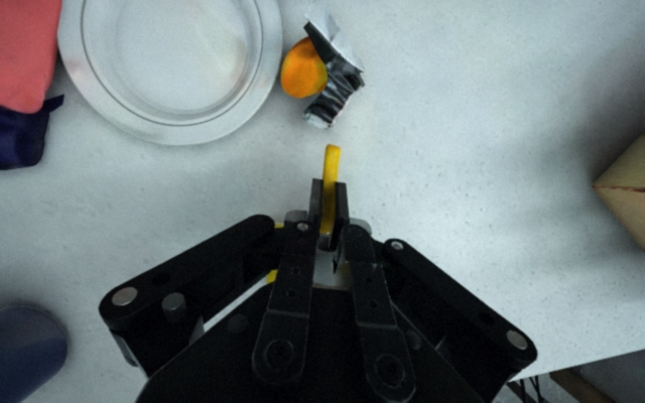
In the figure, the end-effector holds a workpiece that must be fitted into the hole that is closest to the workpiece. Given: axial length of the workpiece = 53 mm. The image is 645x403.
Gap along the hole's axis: 9.2 mm
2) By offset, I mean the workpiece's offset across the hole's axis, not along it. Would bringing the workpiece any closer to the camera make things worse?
Yes
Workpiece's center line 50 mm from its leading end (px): (333,150)
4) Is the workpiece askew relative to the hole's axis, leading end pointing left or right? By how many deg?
Right, 3°
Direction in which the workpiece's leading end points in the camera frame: [-0.15, 0.97, 0.21]
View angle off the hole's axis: 59°
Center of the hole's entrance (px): (326,243)
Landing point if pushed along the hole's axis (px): (318,243)
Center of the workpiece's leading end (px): (321,231)
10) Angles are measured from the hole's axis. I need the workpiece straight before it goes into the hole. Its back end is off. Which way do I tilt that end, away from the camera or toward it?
Toward the camera.
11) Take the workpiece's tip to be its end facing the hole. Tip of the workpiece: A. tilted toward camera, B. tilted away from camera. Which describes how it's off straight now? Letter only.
A
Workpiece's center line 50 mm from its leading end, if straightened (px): (337,152)
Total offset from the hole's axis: 5.4 mm
